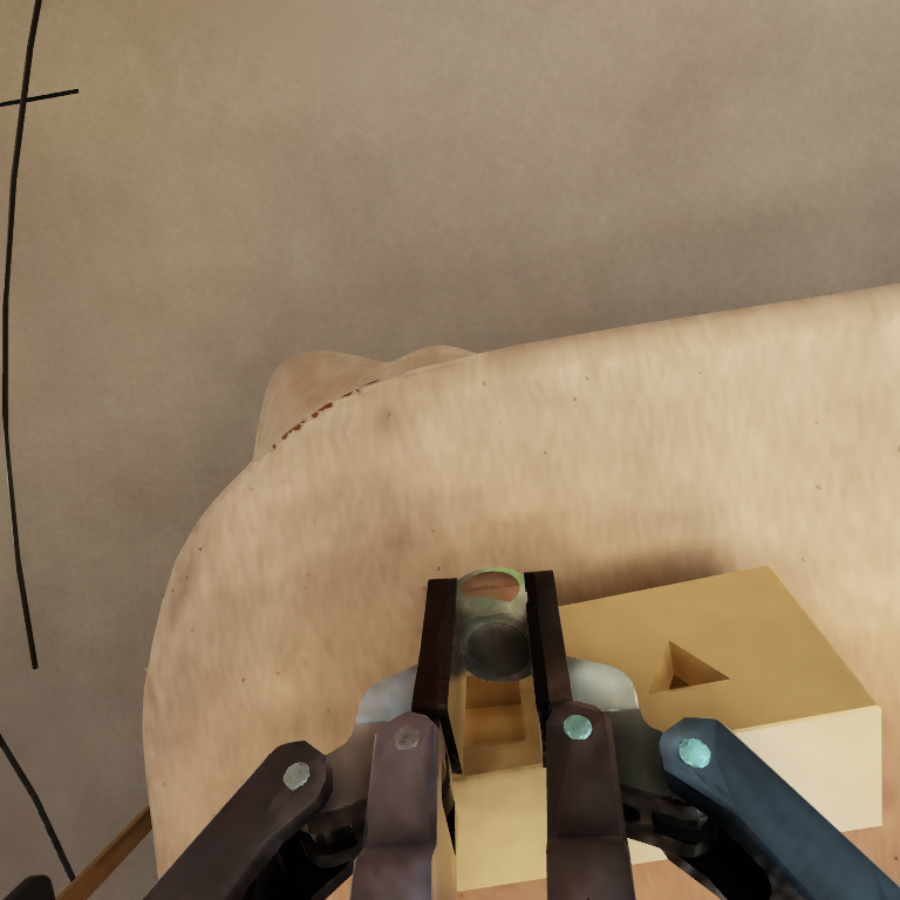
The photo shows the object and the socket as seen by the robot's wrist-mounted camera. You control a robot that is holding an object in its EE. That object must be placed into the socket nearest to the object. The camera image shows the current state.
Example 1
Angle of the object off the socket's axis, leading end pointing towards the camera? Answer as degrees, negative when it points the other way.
1
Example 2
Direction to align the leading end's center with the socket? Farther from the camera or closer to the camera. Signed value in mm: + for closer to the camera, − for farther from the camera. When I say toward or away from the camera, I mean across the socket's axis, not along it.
-2
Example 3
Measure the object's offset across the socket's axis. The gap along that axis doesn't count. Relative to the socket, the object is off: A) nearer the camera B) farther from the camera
A
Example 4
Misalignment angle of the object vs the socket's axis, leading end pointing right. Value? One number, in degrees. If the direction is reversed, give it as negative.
-1
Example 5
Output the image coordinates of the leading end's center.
(504, 656)
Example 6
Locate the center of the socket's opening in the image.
(477, 707)
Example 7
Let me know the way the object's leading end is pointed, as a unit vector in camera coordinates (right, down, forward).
[0.22, 0.90, 0.37]
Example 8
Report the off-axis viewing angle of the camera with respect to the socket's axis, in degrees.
47
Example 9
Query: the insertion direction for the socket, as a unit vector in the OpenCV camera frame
[0.24, 0.90, 0.38]
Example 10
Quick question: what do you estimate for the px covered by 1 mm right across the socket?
4.1
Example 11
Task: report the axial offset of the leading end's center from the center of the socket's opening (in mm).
14
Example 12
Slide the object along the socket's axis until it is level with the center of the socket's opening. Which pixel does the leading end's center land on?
(516, 702)
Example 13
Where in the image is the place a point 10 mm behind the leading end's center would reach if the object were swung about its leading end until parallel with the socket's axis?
(494, 622)
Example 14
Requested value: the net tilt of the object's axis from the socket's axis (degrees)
2
